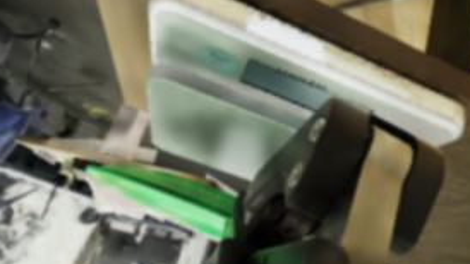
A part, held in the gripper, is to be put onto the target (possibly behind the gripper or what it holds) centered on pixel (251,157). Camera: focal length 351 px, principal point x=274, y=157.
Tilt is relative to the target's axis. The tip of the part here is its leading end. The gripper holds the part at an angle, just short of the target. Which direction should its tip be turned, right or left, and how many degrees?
Left, 6 degrees

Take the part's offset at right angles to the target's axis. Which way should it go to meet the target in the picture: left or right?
Right

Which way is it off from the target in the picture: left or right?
Left
